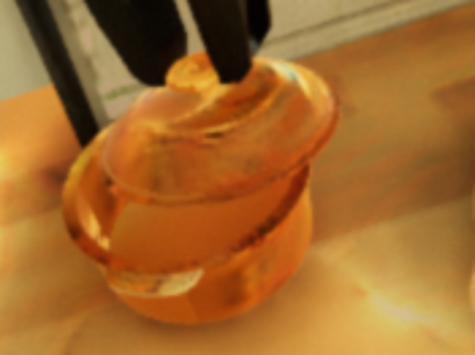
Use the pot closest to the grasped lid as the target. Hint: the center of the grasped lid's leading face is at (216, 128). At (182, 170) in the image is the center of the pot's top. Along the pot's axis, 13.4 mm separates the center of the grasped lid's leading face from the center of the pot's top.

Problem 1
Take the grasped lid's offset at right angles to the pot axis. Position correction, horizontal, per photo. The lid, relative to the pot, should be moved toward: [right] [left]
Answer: Left
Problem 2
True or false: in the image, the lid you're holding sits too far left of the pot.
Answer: False
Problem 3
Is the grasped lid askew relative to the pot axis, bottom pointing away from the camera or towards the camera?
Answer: Towards
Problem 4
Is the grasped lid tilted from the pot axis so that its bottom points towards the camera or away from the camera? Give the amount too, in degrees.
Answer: 9° towards
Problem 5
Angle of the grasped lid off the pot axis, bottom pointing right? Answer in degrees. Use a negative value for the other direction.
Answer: 0
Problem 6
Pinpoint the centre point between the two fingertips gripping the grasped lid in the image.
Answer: (205, 67)
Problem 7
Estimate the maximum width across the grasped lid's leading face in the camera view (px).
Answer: 252
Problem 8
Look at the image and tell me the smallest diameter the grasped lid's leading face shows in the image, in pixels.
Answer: 131
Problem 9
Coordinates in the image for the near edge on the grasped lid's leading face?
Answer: (244, 198)
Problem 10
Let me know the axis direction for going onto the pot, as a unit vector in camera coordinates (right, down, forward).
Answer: [0.27, 0.72, 0.64]
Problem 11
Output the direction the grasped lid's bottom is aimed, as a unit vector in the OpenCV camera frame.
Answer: [0.30, 0.81, 0.51]
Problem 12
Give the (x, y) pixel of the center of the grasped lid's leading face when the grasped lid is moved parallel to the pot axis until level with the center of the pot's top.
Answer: (224, 156)
